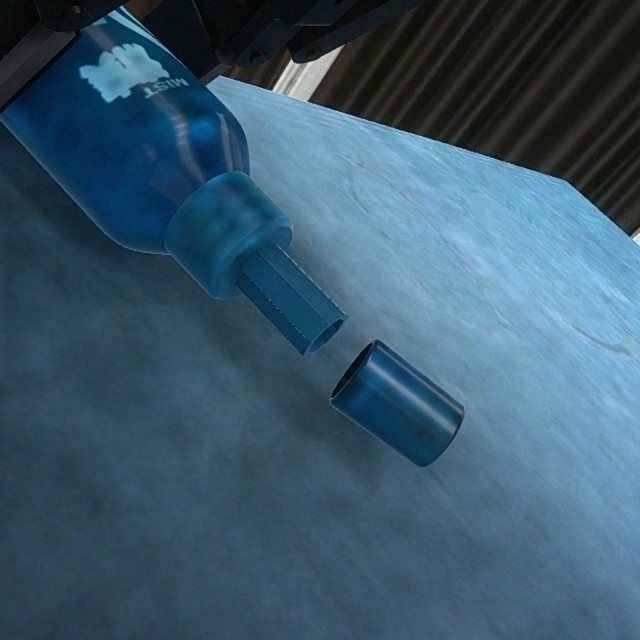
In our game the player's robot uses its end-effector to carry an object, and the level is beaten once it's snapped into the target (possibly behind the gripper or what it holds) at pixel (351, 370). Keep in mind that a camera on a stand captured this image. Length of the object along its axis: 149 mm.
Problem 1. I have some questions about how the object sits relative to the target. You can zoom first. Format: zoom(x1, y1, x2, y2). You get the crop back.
zoom(80, 130, 430, 480)
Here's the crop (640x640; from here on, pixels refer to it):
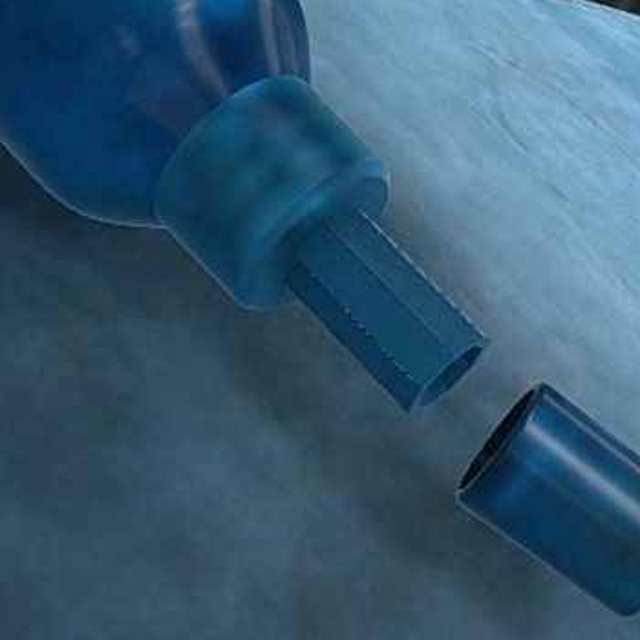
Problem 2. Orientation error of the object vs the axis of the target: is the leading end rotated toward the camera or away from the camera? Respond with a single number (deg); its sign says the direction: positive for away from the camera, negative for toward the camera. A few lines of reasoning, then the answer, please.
If it were straight, the object would be seen about 87° from end-on
It's seen about 102° from end-on
Its tail end leans 102 - 87 = 15° away from the camera, so its leading end points toward the camera
=> -15
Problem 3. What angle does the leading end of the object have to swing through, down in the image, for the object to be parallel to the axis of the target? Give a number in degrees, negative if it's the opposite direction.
-9
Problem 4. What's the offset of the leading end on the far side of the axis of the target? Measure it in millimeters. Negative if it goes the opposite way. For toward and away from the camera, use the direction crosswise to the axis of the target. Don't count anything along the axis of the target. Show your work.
Leading end at (450, 376), target at (496, 439)
Gap along the axis ≈ 9.1 mm
Pushed straight in, it lands at (511, 421)
Its miss has a component of 1.3 px toward the camera
Scale that way ≈ 0.91 px/mm
Offset = 1.3 / 0.91 = 1.4 mm
=> -1.4
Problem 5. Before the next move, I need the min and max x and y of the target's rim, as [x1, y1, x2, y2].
[459, 389, 534, 489]
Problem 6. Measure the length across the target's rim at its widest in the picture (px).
125 px
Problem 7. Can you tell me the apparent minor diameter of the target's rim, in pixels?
14 px
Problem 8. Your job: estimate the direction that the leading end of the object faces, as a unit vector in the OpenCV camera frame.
[0.68, 0.70, -0.23]
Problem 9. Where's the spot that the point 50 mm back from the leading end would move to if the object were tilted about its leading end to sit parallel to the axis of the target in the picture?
(110, 124)
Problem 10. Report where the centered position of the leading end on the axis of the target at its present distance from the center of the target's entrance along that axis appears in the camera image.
(436, 394)
